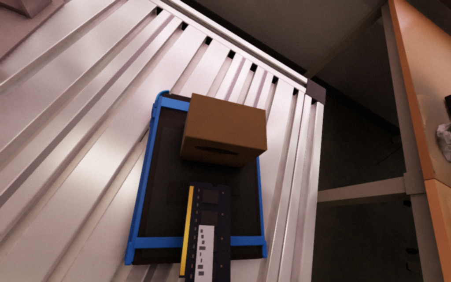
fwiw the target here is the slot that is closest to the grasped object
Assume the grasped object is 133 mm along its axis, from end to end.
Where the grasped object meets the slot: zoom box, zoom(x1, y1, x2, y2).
zoom(80, 70, 280, 270)
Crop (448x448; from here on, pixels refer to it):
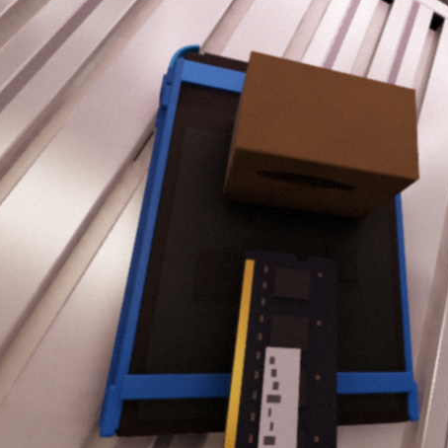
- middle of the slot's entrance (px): [307, 180]
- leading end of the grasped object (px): [292, 254]
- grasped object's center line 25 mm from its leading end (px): [287, 337]
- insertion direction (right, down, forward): [0.05, -0.90, 0.43]
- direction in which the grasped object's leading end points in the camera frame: [0.02, -0.85, 0.52]
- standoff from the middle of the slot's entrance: 25.2 mm
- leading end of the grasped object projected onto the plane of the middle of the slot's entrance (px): [298, 182]
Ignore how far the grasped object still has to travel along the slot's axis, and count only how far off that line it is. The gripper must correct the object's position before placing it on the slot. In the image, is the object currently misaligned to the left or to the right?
To the left
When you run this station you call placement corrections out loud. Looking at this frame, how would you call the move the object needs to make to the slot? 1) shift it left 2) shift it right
2
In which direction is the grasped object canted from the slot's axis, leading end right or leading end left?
left
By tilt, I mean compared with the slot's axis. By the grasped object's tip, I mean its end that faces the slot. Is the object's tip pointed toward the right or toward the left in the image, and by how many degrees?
Toward the left, 2°
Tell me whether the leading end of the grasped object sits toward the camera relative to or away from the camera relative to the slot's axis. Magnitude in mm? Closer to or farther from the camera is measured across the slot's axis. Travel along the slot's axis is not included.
2.3 mm away
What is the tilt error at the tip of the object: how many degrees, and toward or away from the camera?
6° away from the camera
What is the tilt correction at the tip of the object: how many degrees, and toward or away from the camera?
6° toward the camera
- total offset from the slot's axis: 3.8 mm
